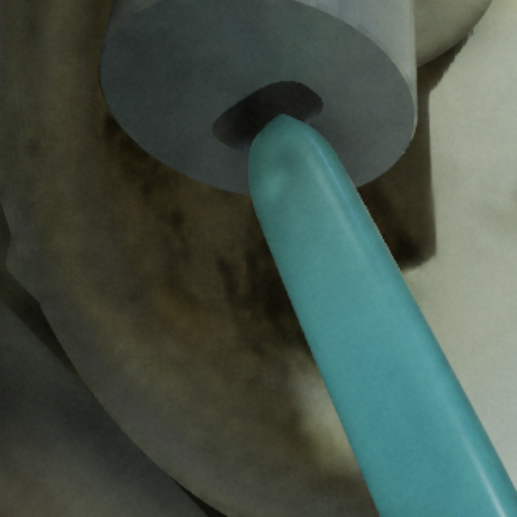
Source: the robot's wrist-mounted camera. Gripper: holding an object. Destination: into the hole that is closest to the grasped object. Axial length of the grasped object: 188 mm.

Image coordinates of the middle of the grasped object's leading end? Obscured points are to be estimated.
[269, 130]
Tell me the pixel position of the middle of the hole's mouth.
[266, 119]
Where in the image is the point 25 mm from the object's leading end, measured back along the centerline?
[332, 262]
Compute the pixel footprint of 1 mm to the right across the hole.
6.8
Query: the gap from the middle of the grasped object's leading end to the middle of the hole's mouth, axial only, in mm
2.4 mm
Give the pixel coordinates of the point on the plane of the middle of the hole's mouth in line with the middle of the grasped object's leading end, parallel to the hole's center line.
[271, 117]
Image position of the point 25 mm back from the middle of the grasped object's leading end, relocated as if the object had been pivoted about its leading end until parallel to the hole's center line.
[254, 281]
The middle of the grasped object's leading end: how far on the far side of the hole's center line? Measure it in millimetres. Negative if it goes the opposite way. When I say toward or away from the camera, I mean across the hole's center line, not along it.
-0.5
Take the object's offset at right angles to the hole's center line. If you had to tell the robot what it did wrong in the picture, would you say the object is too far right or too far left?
I'd say it's too far right.
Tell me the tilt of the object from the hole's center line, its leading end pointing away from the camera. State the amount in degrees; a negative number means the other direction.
9
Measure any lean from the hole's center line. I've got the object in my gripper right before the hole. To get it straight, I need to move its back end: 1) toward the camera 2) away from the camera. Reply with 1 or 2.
2
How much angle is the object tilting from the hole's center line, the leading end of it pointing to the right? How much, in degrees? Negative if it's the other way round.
-23
